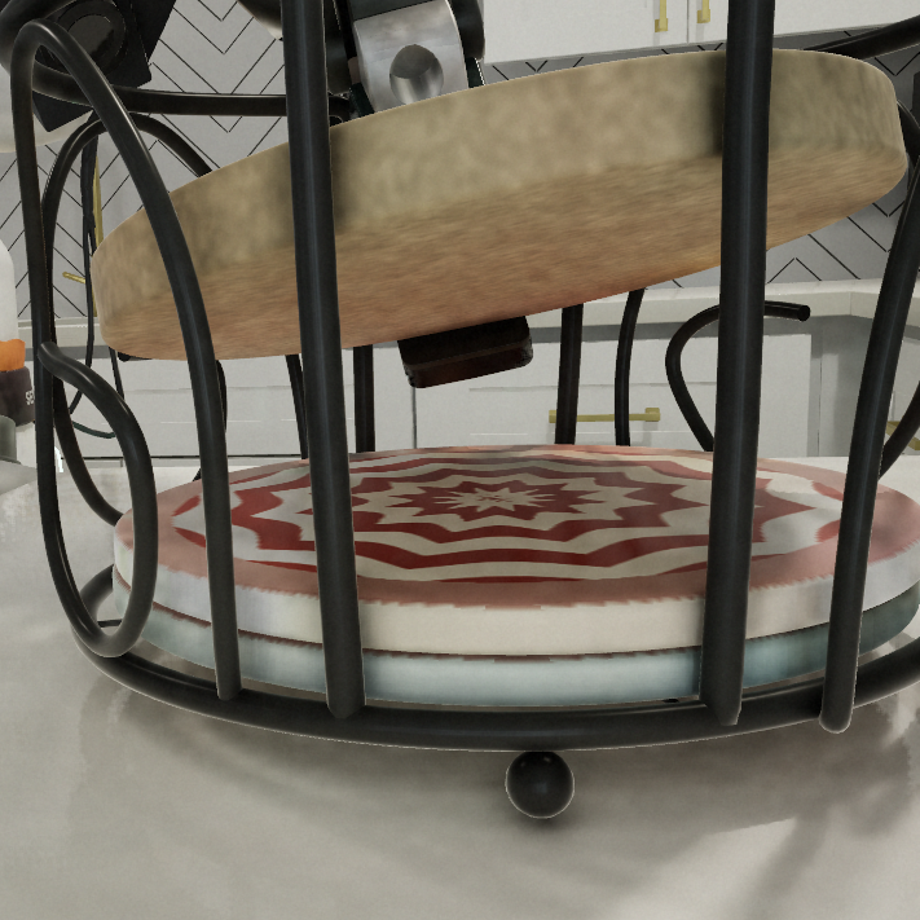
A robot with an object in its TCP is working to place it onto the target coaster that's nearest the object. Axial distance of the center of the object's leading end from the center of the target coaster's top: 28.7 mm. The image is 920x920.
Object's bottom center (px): (482, 281)
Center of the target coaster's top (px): (494, 498)
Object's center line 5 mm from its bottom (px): (475, 243)
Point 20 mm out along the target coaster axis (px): (492, 348)
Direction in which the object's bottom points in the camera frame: [0.17, 0.98, 0.00]
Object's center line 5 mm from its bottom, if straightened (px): (481, 241)
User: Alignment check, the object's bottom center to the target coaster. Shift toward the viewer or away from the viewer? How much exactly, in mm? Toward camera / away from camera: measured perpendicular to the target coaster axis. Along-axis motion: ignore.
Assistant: Away, 0.3 mm
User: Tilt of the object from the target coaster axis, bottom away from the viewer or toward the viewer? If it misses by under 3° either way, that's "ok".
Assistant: Toward
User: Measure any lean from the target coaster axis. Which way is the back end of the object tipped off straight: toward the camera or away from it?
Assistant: The back end is tipped away from the camera.
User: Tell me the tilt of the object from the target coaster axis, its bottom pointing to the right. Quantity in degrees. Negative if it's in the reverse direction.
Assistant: 8.9
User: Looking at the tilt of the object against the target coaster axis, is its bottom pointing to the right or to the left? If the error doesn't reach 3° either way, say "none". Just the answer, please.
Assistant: Right
